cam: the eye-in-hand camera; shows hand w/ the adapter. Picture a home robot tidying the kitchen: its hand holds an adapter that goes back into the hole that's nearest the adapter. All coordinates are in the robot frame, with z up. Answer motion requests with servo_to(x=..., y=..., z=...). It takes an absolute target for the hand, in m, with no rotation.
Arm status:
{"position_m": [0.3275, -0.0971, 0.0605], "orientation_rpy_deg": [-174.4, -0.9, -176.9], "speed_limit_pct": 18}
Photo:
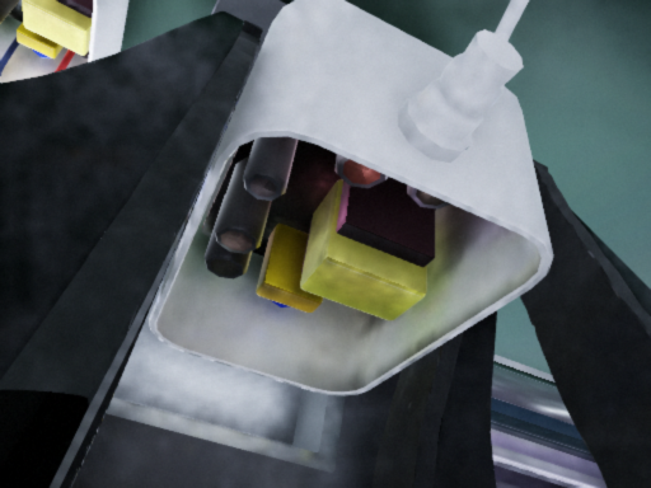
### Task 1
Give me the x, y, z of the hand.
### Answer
[0.3275, -0.0971, 0.0605]

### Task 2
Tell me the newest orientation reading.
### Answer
[-174.4, -0.9, -176.9]
